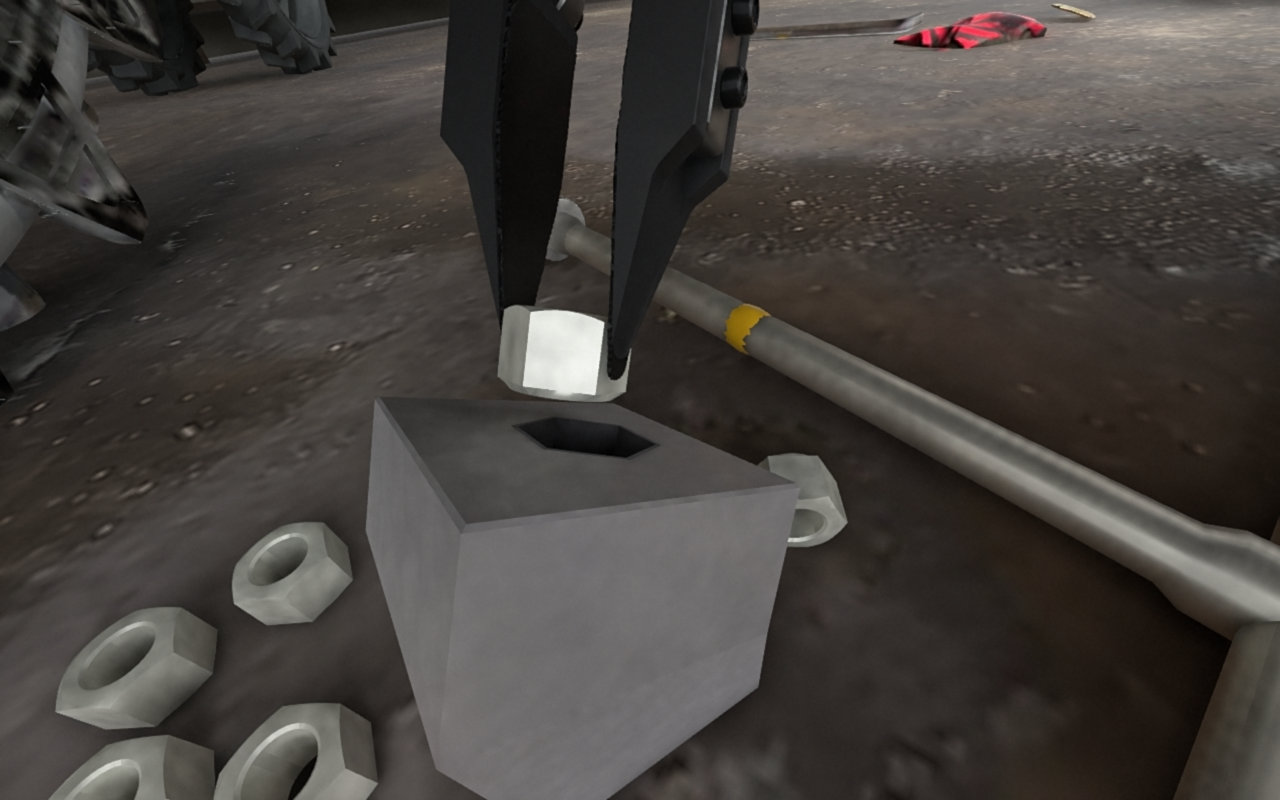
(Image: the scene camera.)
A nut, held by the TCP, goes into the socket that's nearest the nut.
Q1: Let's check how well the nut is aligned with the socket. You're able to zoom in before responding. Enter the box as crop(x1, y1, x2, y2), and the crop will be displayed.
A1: crop(430, 260, 750, 580)
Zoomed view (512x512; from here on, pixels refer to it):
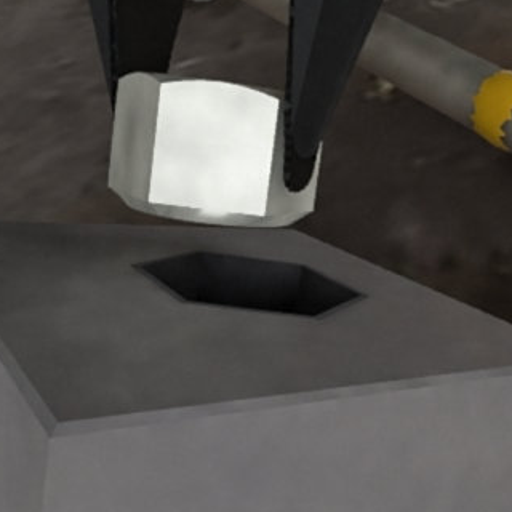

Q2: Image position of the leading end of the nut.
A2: (210, 212)

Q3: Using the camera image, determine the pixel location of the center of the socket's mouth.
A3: (252, 280)

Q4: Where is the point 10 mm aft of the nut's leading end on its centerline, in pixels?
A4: (220, 122)

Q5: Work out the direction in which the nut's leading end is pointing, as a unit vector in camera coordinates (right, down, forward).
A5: [-0.13, 0.98, 0.12]

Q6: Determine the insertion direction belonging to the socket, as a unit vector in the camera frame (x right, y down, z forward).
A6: [-0.16, 0.97, 0.17]

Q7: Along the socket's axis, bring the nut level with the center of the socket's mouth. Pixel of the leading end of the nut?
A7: (203, 260)

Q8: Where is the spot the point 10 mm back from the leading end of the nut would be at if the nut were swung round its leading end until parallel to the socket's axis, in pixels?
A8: (222, 122)

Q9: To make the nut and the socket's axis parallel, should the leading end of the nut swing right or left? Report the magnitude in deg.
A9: Left, 1.2°

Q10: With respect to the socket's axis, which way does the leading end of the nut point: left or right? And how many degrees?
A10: Right, 1.2°

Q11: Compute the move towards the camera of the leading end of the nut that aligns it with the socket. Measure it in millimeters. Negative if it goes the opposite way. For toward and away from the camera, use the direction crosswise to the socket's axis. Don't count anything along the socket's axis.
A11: +6

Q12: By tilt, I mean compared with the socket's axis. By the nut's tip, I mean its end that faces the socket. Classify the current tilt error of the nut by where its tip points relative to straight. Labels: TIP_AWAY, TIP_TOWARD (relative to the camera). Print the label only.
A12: TIP_TOWARD
